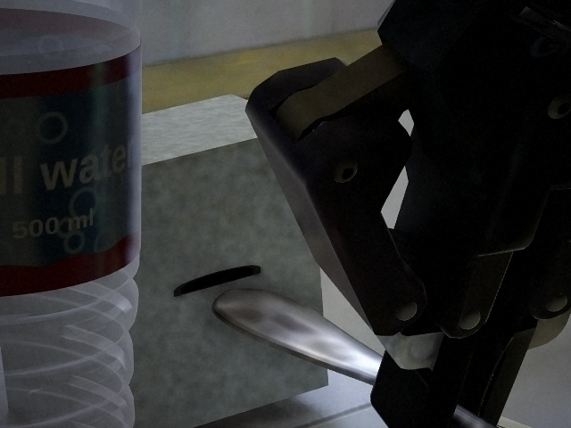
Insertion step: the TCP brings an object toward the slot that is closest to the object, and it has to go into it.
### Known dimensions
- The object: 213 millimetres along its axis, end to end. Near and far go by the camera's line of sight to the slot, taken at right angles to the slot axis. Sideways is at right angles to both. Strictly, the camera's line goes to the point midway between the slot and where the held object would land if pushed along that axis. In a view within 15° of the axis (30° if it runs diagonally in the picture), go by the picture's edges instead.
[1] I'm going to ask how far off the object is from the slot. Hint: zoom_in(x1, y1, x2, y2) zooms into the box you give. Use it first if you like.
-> zoom_in(130, 138, 420, 428)
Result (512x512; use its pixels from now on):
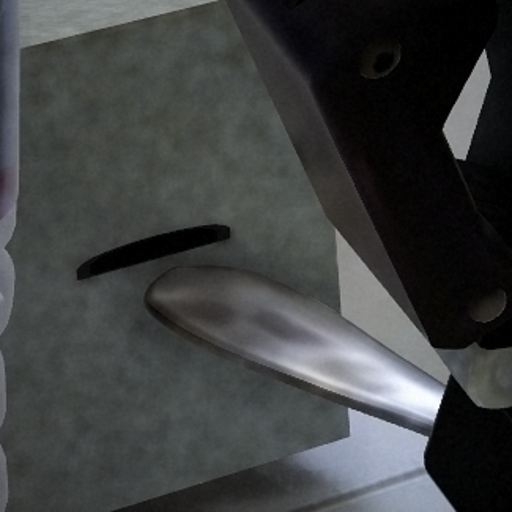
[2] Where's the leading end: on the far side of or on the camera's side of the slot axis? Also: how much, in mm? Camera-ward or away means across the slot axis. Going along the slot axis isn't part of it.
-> Far side, 4.2 mm
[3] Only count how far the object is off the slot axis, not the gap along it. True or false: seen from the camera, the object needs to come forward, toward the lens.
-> True
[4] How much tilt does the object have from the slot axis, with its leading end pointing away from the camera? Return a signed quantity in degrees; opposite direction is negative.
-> -1
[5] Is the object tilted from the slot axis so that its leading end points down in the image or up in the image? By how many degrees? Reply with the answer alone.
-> Up, 1 deg
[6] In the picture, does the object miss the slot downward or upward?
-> It misses downward in the picture.
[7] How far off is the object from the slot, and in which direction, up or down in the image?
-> 1.8 mm down
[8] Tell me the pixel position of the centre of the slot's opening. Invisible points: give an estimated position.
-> [153, 247]
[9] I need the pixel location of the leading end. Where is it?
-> [173, 272]
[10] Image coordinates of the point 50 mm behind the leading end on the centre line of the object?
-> [352, 375]
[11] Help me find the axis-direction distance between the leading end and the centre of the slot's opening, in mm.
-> 1.7 mm
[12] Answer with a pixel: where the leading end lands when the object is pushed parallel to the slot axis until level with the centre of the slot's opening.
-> [168, 269]
